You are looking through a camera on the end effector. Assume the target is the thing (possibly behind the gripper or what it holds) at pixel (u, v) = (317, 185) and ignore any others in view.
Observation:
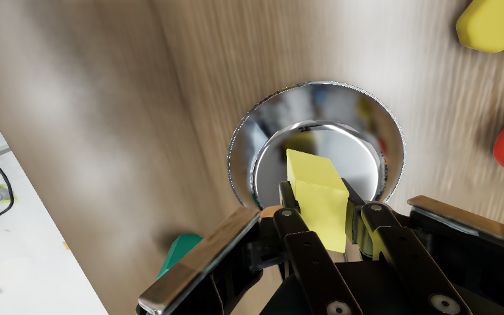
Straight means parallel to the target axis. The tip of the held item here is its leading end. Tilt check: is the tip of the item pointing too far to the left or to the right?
left
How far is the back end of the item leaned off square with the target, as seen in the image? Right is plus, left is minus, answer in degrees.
4°
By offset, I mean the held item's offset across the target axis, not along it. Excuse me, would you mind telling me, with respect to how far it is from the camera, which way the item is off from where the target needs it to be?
Too near the camera
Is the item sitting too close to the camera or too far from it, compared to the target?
Too close
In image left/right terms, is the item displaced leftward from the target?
Yes
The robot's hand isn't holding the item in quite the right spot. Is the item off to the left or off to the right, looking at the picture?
It's off to the left.
